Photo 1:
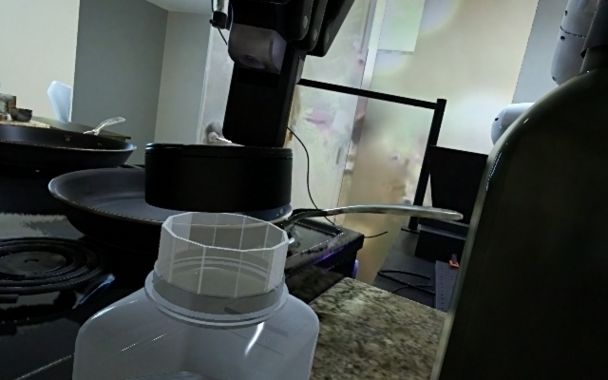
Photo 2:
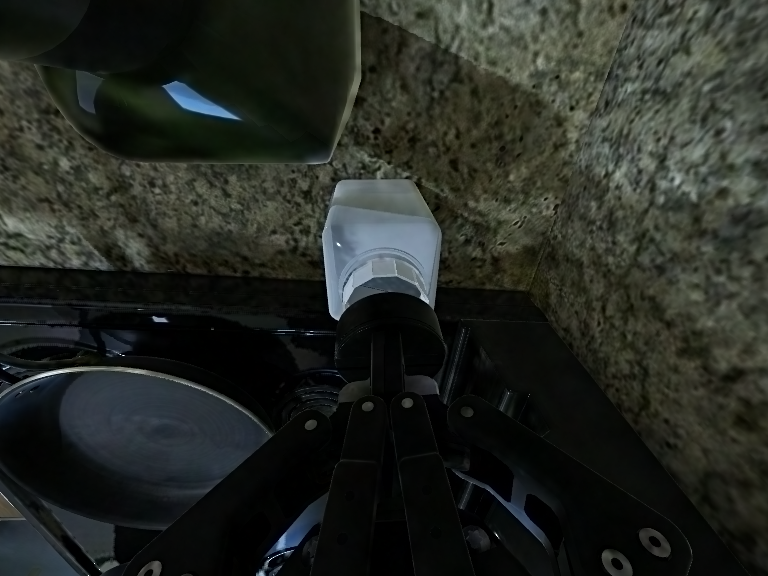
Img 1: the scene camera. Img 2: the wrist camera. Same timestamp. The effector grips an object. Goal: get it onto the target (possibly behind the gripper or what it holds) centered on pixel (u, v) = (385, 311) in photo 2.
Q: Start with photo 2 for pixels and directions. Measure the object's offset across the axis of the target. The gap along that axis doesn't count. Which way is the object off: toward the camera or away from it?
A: Away from the camera, 5.0 mm.

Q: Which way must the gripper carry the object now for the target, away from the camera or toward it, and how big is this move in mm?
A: Toward the camera, 5.0 mm.

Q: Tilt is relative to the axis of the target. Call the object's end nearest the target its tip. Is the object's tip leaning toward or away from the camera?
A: It's leaning toward the camera.
